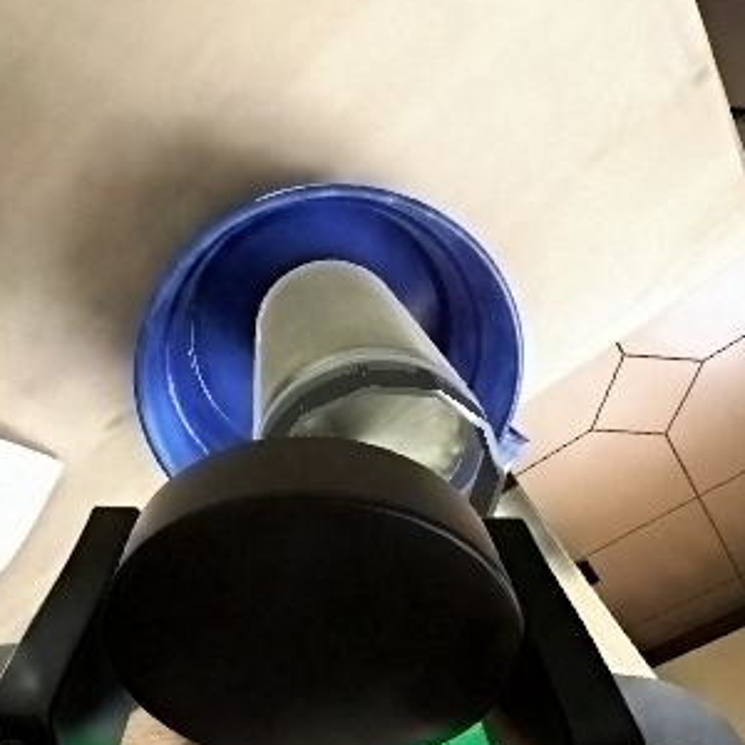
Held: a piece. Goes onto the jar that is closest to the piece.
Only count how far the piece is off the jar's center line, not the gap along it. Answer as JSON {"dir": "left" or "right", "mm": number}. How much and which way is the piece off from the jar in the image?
{"dir": "left", "mm": 14.1}
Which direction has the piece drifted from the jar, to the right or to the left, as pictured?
It has drifted to the left.
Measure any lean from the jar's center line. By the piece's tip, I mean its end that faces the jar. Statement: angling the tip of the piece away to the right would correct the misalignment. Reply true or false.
false
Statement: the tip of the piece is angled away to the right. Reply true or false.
true
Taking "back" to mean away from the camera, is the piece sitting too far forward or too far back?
too far forward
